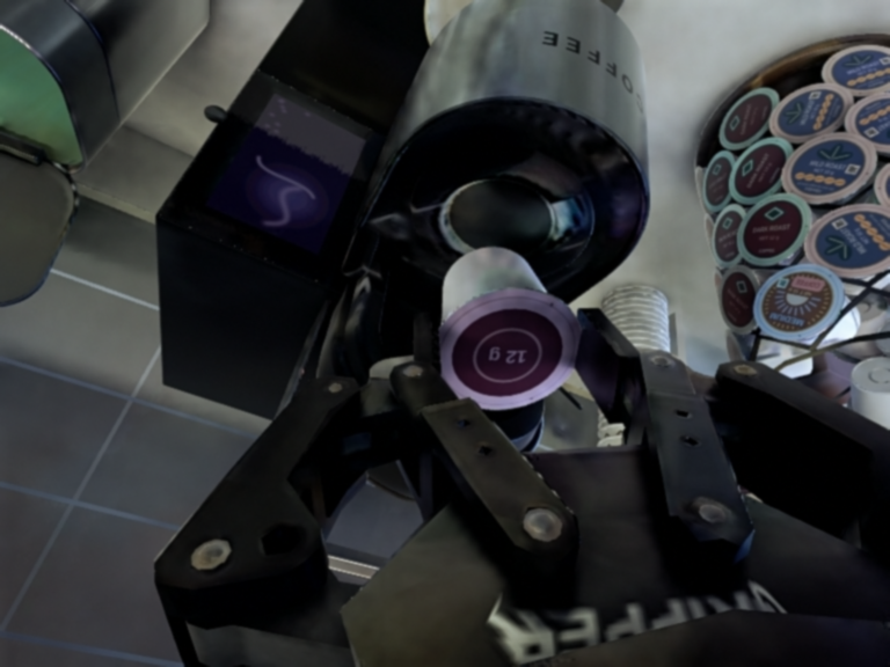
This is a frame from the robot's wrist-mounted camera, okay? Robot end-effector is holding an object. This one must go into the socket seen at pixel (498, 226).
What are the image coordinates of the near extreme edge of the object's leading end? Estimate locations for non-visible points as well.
[490, 245]
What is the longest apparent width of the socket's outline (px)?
118 px
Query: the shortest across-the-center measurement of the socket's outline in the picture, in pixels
84 px
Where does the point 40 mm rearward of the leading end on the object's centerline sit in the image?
[505, 347]
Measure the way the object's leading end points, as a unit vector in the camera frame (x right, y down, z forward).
[-0.08, -0.58, 0.81]
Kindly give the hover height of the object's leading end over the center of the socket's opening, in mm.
44.1 mm
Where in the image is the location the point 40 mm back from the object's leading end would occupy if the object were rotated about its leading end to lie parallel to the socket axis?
[473, 374]
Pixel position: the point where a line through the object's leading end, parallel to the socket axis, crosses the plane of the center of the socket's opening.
[501, 210]
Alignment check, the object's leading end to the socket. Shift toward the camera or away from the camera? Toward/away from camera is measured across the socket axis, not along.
Away
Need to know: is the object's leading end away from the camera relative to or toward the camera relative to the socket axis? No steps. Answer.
Toward
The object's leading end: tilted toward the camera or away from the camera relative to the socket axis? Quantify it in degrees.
Away, 23 degrees
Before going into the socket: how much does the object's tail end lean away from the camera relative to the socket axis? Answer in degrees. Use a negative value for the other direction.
-23
